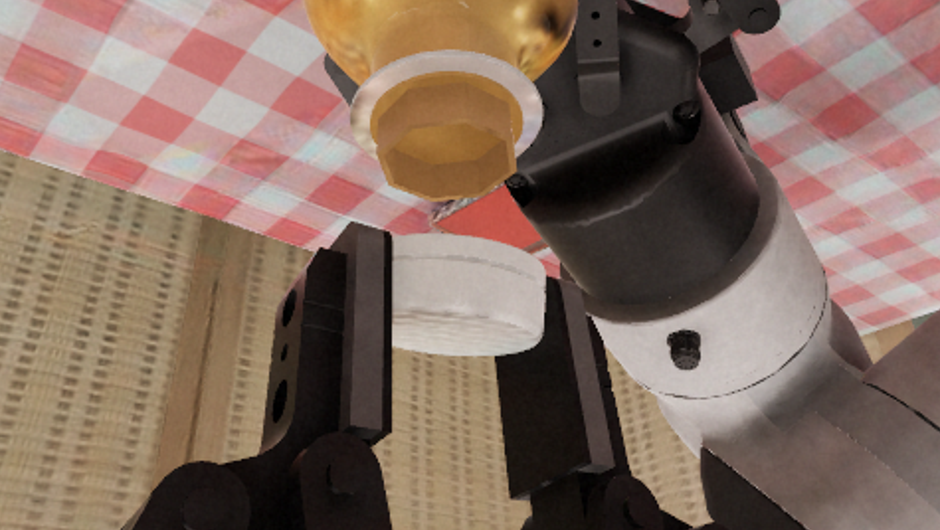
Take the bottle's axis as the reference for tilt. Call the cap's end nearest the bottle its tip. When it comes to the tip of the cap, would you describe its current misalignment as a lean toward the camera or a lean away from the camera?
Toward
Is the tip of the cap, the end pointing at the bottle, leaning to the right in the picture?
Yes
